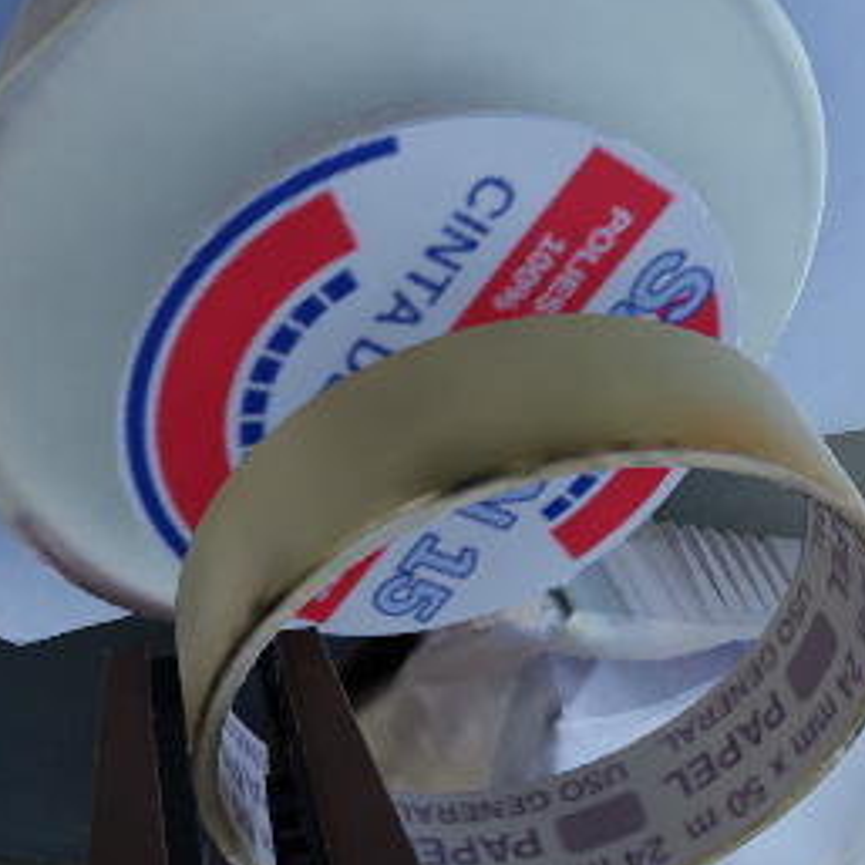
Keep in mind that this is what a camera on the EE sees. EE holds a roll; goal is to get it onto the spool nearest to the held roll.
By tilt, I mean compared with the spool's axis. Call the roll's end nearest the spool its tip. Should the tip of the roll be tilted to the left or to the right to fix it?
The tip should be tilted to the left.

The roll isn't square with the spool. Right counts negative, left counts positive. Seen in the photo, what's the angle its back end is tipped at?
3°

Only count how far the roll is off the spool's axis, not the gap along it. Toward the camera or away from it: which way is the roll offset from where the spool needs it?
Away

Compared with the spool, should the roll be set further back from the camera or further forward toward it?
Further forward

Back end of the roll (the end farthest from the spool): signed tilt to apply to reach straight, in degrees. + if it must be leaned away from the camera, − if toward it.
4°

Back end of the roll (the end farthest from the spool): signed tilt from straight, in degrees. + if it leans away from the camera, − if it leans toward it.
-4°

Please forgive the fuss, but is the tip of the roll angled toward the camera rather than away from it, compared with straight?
No
